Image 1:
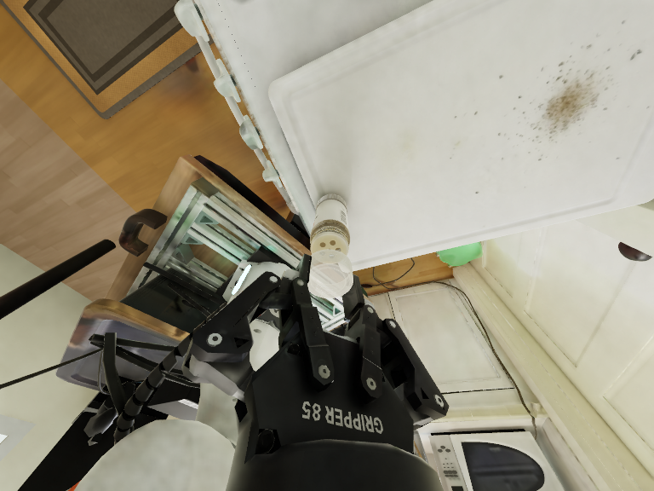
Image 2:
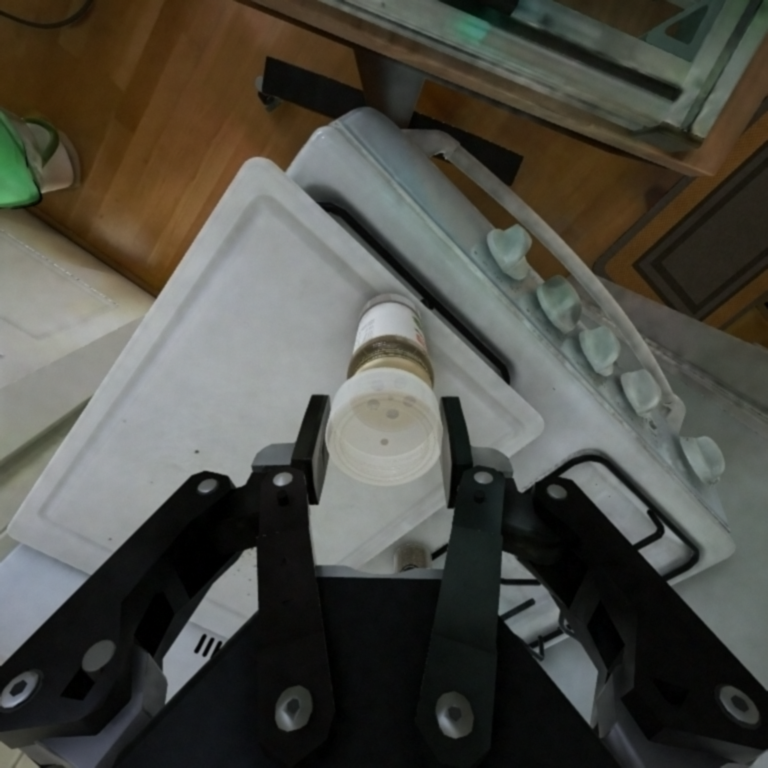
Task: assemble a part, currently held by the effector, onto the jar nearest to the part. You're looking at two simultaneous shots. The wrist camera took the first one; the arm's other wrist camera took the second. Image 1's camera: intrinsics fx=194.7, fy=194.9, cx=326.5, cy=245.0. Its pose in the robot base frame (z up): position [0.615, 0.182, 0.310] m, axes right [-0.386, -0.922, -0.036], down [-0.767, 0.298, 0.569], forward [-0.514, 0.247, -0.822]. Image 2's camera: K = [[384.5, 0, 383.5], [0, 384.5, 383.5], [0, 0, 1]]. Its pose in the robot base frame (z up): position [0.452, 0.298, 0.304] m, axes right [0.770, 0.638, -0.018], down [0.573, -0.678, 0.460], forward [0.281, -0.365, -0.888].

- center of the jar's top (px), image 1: (329, 249)
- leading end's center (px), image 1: (328, 268)
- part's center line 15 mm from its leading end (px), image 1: (328, 279)
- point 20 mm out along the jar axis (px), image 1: (328, 262)
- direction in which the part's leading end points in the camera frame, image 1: [0.03, -0.56, 0.83]
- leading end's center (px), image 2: (385, 415)
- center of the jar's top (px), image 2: (390, 398)
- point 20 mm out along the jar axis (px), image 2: (390, 421)
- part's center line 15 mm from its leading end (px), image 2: (384, 437)
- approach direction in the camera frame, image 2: [0.02, -0.46, 0.89]
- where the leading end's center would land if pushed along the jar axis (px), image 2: (385, 389)
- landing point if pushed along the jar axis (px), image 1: (329, 253)
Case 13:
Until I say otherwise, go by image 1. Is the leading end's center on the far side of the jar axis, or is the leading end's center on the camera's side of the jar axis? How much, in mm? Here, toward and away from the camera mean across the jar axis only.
far side, 5.1 mm
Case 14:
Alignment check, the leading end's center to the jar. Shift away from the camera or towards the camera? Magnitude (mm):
towards, 5.1 mm
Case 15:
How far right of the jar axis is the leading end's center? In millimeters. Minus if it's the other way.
-0.1
